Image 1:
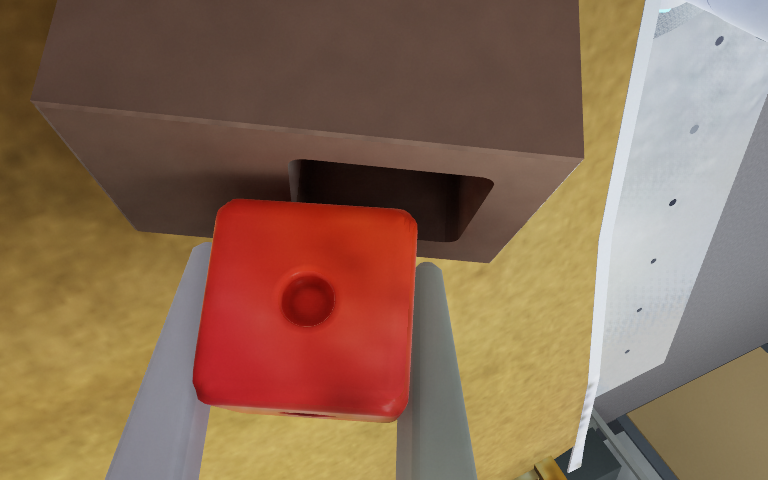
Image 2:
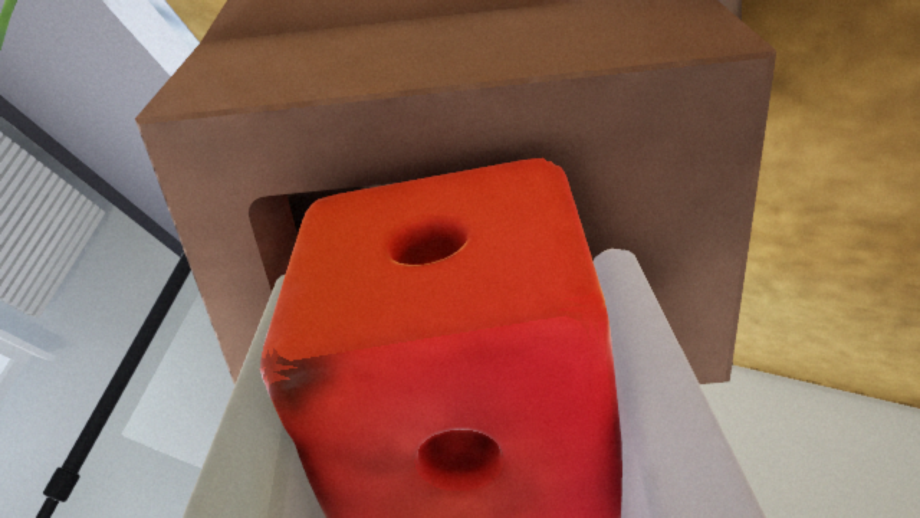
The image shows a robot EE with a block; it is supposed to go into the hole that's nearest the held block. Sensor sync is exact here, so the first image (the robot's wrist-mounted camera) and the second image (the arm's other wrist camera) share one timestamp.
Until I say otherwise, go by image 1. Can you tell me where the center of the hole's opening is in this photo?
(383, 206)
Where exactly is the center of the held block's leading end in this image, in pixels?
(325, 230)
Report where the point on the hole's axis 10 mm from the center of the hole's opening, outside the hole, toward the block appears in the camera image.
(380, 257)
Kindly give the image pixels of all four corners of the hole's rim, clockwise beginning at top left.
(286, 157), (498, 178), (455, 243), (294, 228)
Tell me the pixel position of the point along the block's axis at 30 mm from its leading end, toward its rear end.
(309, 392)
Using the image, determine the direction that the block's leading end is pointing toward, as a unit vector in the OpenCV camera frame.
[0.07, -0.95, 0.31]
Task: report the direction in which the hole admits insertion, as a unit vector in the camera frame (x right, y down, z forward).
[0.07, -0.95, 0.32]
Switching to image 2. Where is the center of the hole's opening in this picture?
(387, 287)
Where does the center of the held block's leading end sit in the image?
(454, 275)
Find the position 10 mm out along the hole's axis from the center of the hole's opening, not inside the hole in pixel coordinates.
(383, 330)
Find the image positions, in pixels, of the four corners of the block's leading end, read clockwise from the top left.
(305, 194), (557, 148), (583, 345), (370, 379)
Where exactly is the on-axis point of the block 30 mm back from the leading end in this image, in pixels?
(458, 435)
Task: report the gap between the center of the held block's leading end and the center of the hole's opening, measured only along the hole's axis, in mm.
4 mm
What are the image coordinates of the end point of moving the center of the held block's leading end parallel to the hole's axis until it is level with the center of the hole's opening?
(454, 258)
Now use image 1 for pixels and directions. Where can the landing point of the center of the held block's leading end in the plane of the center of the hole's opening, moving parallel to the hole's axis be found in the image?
(327, 209)
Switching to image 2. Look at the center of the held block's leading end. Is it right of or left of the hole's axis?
Right
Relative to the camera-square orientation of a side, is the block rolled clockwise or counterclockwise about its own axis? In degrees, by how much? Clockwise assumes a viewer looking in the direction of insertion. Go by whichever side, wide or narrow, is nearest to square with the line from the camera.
Counterclockwise, 10°
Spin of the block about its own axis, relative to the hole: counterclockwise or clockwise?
Counterclockwise
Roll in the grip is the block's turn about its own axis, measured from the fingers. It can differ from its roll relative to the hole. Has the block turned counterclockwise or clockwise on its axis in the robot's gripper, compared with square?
Counterclockwise
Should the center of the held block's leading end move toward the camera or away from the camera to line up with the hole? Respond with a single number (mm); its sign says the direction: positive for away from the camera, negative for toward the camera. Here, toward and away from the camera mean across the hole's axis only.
+6
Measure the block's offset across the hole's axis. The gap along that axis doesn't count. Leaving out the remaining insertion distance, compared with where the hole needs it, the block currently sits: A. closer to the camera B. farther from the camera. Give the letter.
A
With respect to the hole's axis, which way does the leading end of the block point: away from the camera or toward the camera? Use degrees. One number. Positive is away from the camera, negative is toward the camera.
+1
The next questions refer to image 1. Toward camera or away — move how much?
4 mm toward the camera.
